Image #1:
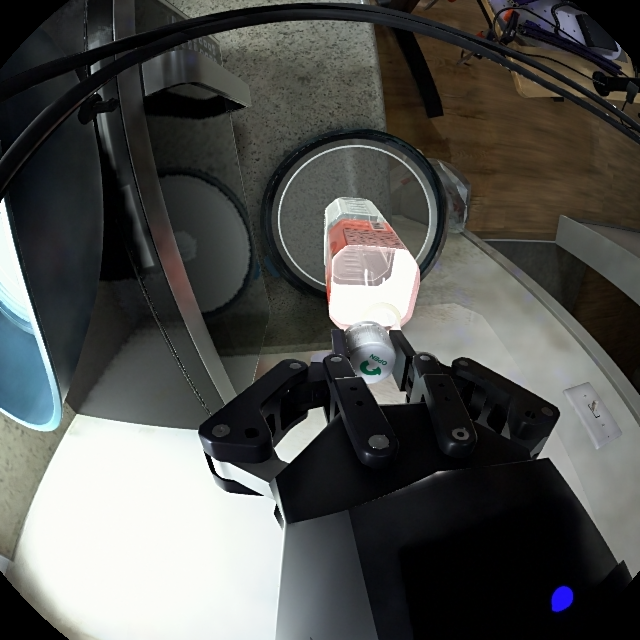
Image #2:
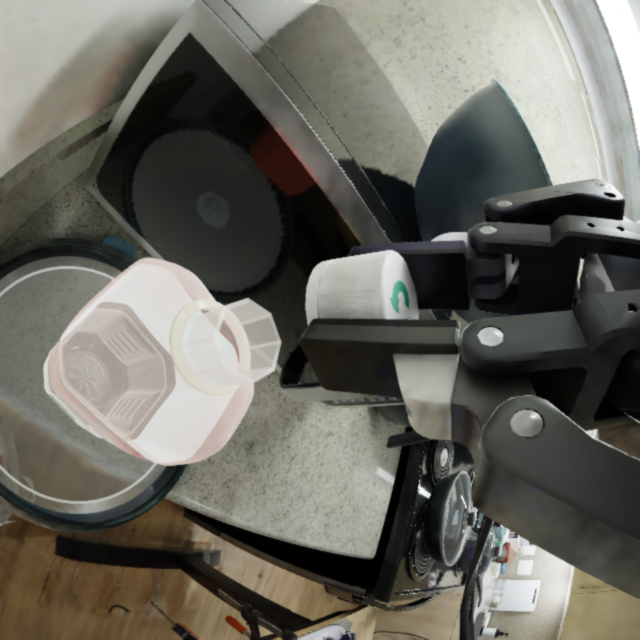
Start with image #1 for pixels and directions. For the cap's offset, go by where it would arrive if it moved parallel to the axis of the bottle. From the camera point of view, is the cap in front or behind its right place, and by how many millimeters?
In front, 15.3 mm
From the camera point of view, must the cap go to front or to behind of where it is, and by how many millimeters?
To behind, 15.3 mm
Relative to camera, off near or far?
Near
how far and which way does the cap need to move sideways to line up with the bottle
14.5 mm right
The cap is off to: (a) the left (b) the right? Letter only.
a
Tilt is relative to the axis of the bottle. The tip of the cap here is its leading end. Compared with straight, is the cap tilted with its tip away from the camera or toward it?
It's tilted with its tip away from the camera.
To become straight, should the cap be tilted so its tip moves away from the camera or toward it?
It should be tilted so its tip moves toward the camera.
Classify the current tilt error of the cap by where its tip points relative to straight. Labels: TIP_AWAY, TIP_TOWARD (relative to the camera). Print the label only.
TIP_AWAY
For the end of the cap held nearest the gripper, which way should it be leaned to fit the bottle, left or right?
left
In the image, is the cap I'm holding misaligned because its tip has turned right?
No
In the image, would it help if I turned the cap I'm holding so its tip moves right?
Yes
